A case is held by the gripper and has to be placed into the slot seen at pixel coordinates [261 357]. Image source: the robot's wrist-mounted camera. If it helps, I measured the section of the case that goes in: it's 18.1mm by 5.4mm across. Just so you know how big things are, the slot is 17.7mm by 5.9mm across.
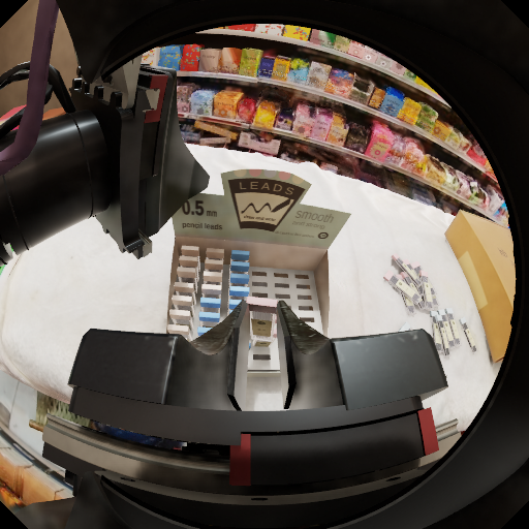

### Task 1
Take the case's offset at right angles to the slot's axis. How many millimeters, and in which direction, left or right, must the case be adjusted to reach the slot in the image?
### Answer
6.5 mm, right
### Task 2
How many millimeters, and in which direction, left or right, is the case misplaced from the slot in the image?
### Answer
6.5 mm, left
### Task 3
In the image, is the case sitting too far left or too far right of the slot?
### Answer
Left
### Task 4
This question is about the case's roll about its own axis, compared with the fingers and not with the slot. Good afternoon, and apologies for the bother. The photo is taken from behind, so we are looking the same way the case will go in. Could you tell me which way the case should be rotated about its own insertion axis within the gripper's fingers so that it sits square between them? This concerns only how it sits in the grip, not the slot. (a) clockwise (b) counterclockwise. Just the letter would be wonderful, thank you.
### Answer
b
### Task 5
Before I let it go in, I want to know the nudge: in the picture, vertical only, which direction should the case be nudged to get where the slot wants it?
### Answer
Down
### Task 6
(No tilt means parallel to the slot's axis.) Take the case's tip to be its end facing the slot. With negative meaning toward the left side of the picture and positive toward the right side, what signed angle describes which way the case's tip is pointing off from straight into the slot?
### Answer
+10°
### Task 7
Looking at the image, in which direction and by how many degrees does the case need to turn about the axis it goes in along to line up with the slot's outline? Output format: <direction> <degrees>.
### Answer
counterclockwise 9
